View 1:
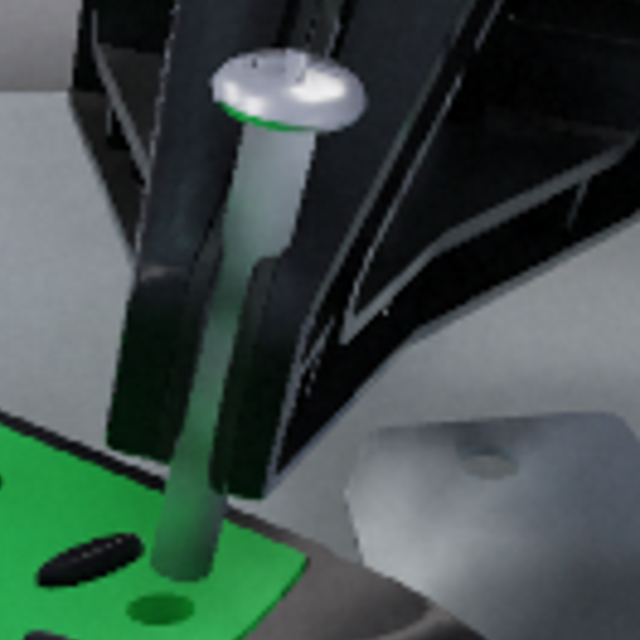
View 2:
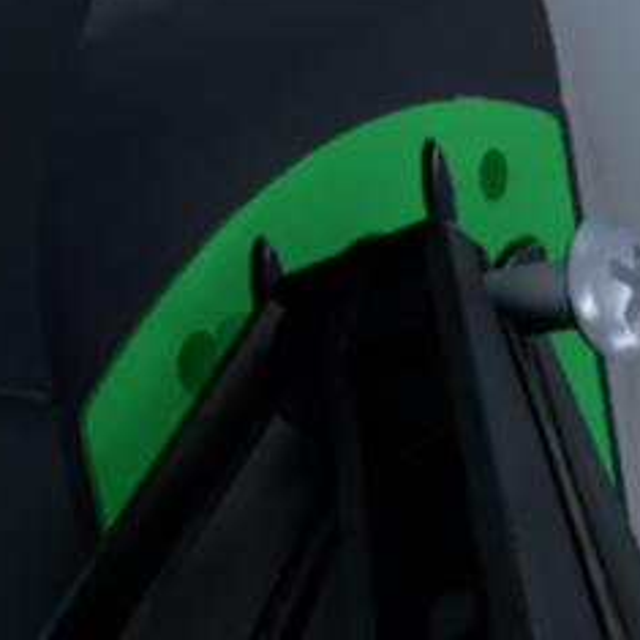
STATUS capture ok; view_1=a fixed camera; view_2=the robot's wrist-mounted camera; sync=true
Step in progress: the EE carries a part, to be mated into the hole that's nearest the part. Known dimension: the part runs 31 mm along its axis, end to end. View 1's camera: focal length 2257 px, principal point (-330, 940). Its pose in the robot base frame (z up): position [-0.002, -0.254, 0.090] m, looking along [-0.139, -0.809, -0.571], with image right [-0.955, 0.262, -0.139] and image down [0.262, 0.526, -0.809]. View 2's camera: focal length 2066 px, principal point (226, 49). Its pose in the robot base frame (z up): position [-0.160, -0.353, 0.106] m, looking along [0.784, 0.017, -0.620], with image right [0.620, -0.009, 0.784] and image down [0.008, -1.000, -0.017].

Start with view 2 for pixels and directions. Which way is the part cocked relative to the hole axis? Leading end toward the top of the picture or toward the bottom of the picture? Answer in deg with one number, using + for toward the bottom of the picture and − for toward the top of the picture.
+9
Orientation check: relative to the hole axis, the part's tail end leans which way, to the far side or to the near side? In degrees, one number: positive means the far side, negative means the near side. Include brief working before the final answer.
If it were straight, the part would be seen about 52° from end-on
It's seen about 44° from end-on
Its tail end leans 52 - 44 = 8° to the near side, so its leading end points to the far side
=> -8
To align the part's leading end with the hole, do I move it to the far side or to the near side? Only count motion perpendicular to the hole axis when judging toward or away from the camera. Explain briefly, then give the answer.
View 2: leading end at (236, 345), hole at (199, 364)
View 1: leading end at (180, 565), hole at (160, 609)
Let g be the gap along the axis, d the offset away from view 2's camera, and s the offset downward in view 2
s ≈ -1.4 mm
In view 2 it looks 2.2 mm out along the axis: 0.78 g + 0.63 d = 2.2
In view 1 it looks 1.2 mm across the axis (right is positive): -0.96 d - 0.27 s = 1.2
Solving: g = 3.5 mm, d = -0.9 mm
=> Far side
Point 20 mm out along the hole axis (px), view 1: (155, 299)
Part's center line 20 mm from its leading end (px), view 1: (250, 261)
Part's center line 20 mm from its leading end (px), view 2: (478, 308)
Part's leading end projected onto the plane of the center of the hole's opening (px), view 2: (192, 341)
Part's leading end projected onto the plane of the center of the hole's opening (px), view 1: (181, 617)
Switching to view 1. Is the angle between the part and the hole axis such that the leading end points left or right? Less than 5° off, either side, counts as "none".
Left
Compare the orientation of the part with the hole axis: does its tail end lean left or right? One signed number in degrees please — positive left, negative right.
-11
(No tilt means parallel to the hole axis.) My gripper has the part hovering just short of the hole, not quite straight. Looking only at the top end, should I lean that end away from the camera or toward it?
Away from the camera.
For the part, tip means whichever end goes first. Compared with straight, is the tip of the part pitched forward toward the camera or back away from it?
The tip is pitched back away from the camera.
